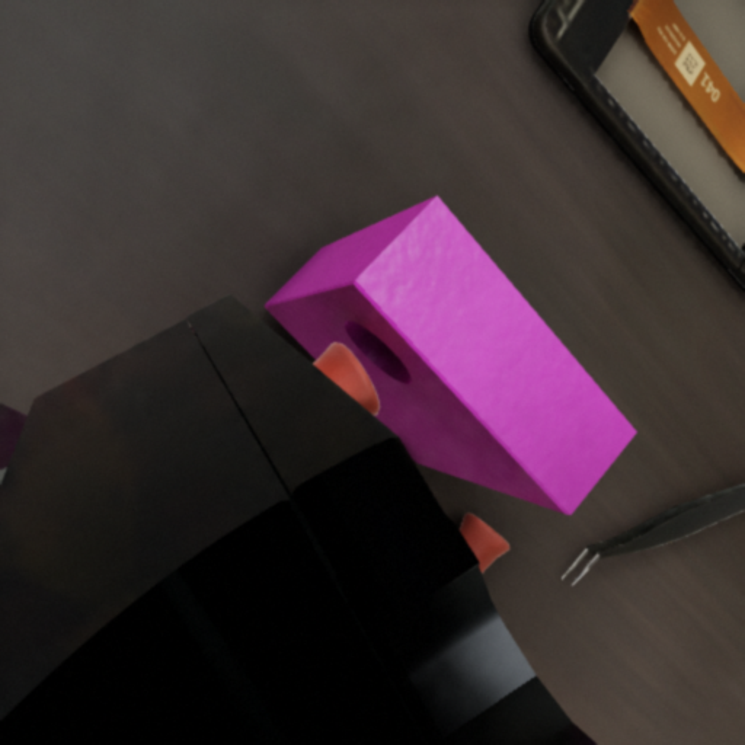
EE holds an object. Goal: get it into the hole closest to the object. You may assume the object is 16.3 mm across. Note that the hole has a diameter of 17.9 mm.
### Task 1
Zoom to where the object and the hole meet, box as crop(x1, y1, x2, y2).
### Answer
crop(290, 260, 470, 440)
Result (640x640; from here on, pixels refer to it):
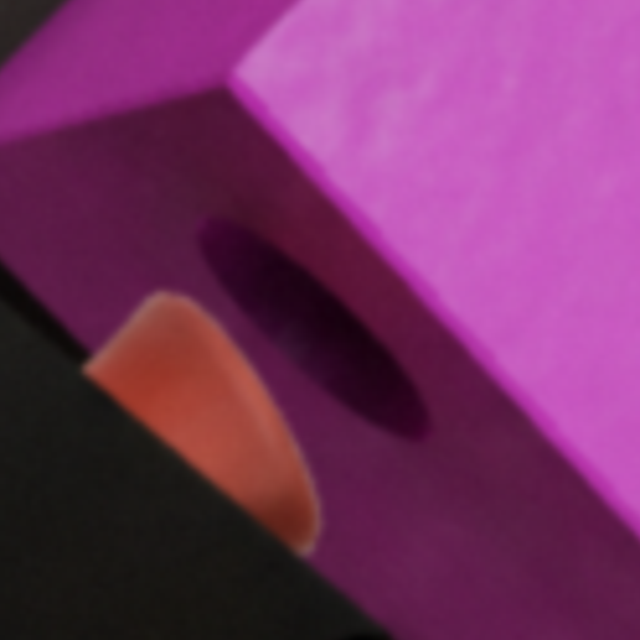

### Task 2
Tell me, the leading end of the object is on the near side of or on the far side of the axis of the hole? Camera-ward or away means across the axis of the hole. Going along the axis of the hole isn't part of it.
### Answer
near side

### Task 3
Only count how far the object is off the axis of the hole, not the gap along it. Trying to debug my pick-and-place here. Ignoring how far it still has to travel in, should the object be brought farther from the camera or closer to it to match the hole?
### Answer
Farther

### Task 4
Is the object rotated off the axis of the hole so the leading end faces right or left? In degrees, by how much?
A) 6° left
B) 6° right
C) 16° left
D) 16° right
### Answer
D

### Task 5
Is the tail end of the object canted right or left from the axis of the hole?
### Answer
left

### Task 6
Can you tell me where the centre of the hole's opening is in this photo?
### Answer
[311, 330]

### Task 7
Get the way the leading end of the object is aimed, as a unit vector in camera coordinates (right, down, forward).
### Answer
[0.83, -0.50, 0.24]

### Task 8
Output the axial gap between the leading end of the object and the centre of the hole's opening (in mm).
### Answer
7

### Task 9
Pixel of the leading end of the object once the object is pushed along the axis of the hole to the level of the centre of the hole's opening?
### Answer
[328, 324]

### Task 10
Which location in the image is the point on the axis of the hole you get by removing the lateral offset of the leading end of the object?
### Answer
[228, 420]

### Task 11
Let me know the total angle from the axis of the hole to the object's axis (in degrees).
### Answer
16
